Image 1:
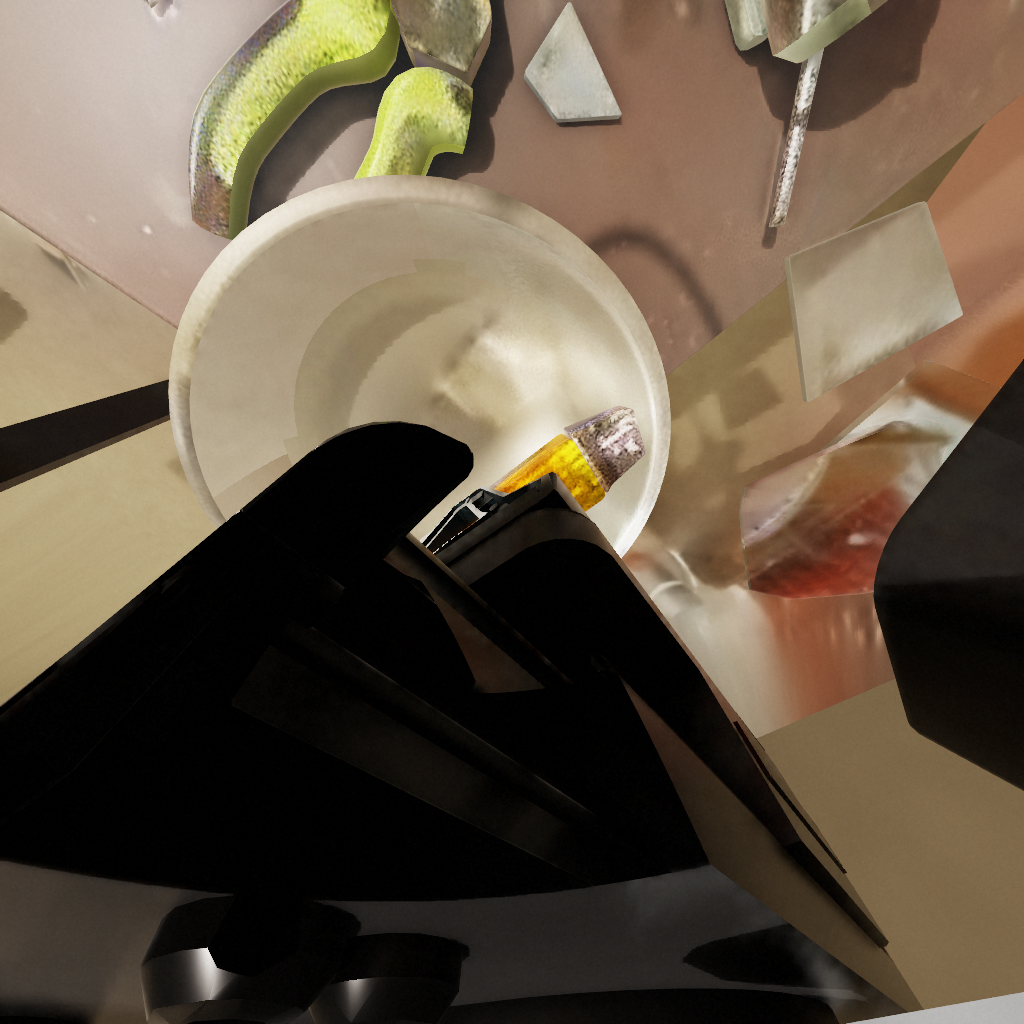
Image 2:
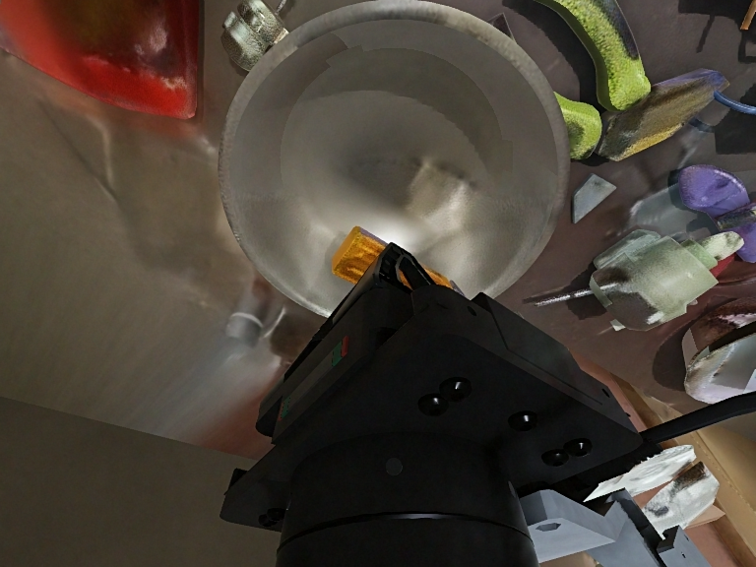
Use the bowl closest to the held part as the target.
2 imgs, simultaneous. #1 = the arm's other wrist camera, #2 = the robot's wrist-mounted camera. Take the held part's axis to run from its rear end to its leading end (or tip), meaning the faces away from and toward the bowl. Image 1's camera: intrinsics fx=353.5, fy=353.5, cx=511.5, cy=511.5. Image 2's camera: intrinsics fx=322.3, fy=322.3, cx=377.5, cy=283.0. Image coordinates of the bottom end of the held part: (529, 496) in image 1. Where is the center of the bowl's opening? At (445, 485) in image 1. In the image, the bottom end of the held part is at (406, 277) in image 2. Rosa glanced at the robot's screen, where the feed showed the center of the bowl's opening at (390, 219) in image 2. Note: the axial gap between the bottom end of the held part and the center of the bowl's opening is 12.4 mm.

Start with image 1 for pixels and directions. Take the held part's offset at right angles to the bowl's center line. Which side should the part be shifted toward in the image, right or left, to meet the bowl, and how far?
Left, 29.8 mm
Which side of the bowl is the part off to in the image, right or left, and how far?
Right, 29.8 mm
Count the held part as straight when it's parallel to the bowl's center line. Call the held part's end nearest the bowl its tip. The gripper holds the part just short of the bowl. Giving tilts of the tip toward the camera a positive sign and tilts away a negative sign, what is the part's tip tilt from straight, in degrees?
-10°
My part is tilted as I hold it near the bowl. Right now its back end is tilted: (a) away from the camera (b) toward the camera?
b
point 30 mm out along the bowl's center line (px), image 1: (439, 531)
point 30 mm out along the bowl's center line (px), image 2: (390, 253)
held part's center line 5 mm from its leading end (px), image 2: (408, 283)
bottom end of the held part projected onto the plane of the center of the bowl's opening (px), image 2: (405, 263)
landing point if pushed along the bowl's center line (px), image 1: (525, 480)
